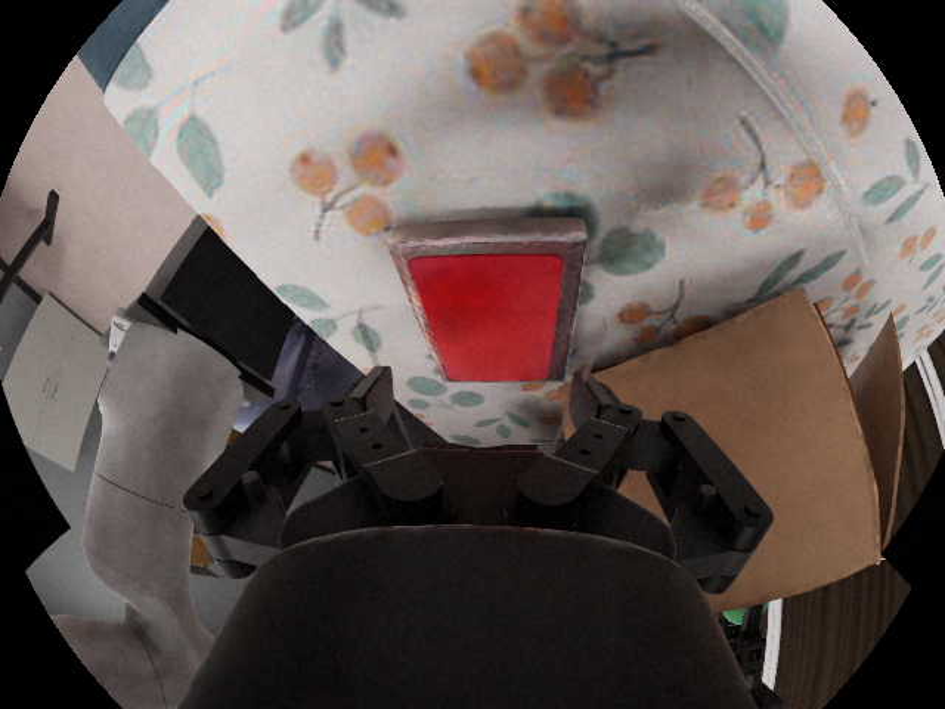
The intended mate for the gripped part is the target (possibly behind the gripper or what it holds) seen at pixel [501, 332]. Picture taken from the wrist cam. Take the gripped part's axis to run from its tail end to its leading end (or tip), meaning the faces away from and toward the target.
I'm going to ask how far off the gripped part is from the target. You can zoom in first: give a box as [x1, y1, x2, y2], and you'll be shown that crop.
[270, 120, 670, 520]
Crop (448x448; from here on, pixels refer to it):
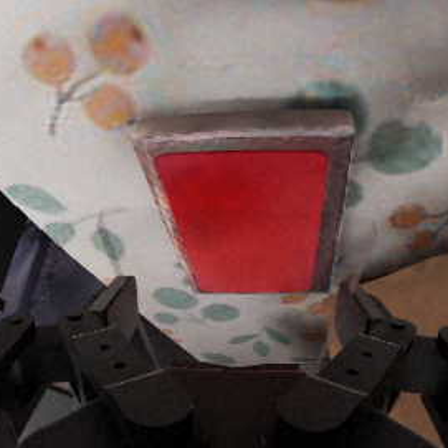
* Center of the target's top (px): (258, 237)
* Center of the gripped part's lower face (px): (238, 318)
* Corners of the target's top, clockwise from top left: (143, 145), (362, 138), (326, 294), (198, 295)
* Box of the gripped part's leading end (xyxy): [99, 207, 387, 372]
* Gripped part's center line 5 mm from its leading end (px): (238, 328)
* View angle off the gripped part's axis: 61.6 deg
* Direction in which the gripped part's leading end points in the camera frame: [0.04, -0.80, 0.60]
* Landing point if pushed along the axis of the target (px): (242, 236)
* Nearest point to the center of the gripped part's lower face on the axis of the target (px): (257, 319)
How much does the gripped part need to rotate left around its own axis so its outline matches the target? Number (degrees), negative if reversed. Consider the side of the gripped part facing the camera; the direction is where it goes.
5.7
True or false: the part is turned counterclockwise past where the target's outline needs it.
False
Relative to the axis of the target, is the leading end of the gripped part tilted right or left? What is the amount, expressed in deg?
1.0 deg left
